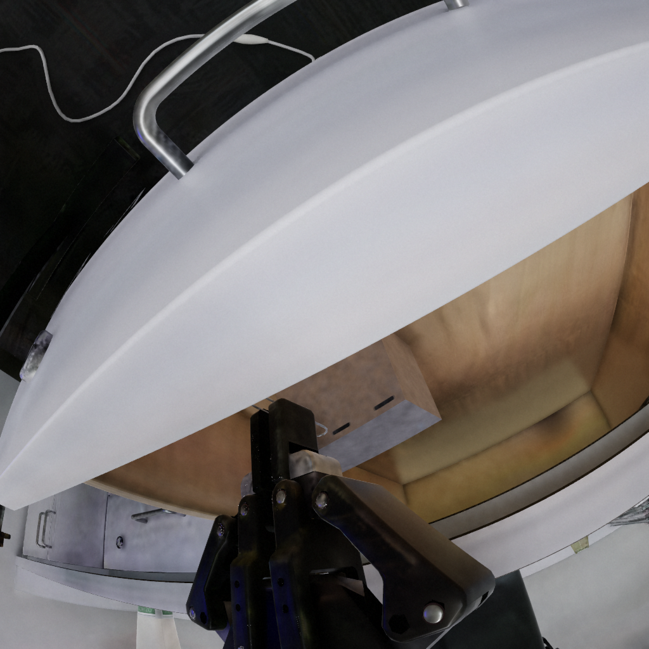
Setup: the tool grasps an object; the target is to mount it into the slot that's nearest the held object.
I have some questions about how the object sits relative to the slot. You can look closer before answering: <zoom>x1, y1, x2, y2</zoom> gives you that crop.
<zoom>280, 380, 380, 480</zoom>
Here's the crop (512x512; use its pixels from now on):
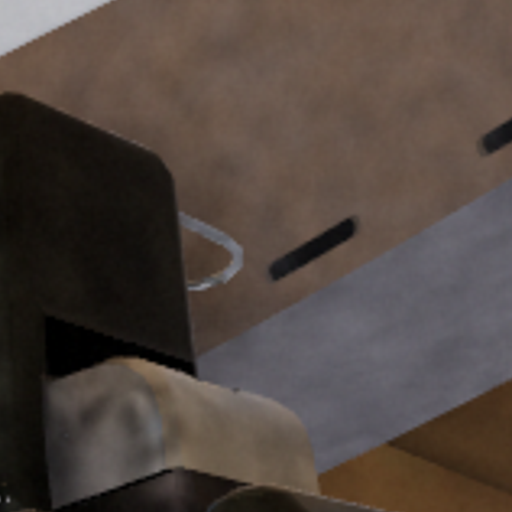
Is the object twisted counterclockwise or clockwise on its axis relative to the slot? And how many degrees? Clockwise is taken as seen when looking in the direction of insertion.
0°
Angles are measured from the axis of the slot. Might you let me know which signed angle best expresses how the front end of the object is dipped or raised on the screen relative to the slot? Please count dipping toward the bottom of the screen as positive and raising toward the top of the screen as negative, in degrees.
+5°
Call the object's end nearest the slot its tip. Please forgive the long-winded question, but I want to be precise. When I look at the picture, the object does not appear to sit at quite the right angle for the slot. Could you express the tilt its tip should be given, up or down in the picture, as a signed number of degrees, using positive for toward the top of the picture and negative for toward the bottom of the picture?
+5°
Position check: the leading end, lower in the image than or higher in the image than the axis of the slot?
lower
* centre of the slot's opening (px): (311, 250)
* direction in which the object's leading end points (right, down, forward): [0.68, 0.52, 0.52]
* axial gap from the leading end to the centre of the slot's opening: 9.9 mm
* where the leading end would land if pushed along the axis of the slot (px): (292, 299)
